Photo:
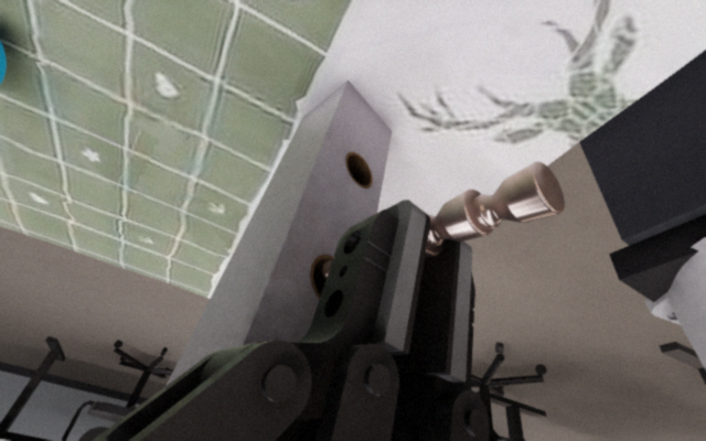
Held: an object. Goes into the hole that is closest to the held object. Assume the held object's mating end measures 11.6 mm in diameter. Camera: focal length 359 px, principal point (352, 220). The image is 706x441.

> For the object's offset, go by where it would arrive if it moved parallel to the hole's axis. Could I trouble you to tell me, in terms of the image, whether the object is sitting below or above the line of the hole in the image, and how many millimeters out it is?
Above, 3 mm
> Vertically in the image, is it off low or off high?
High
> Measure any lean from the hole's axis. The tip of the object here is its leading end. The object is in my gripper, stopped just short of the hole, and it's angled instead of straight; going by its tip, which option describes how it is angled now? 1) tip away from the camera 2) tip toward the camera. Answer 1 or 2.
1
